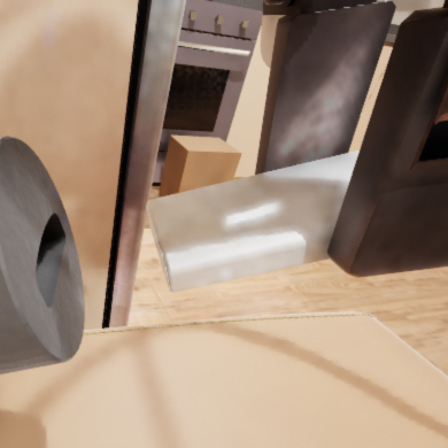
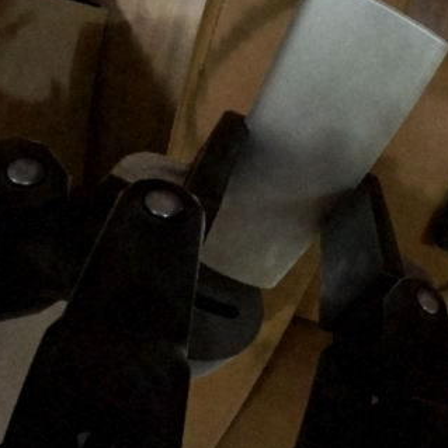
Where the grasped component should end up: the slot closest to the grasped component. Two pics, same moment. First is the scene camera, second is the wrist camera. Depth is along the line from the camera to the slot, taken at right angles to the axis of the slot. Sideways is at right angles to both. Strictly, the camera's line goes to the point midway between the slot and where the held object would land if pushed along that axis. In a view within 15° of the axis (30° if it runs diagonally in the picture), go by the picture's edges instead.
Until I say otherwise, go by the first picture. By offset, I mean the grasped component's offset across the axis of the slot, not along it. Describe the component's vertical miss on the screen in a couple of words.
Too far down

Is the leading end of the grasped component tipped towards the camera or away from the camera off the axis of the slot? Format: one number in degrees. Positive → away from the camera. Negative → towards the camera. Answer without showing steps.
-2

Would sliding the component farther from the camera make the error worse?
No

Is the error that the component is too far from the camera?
No
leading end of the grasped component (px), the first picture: (155, 237)
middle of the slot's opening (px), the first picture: (51, 250)
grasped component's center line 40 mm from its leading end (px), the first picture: (329, 197)
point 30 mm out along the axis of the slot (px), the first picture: (173, 223)
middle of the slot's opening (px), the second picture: (202, 296)
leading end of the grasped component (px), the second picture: (232, 266)
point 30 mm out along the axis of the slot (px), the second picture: (229, 259)
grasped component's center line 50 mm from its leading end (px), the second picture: (301, 156)
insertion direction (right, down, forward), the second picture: [-0.38, 0.73, 0.58]
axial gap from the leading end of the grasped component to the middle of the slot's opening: 25 mm
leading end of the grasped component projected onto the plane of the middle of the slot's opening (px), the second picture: (209, 296)
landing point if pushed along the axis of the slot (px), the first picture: (52, 260)

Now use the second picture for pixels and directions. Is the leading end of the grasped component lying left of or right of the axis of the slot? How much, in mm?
right, 2 mm

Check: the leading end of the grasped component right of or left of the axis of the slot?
right
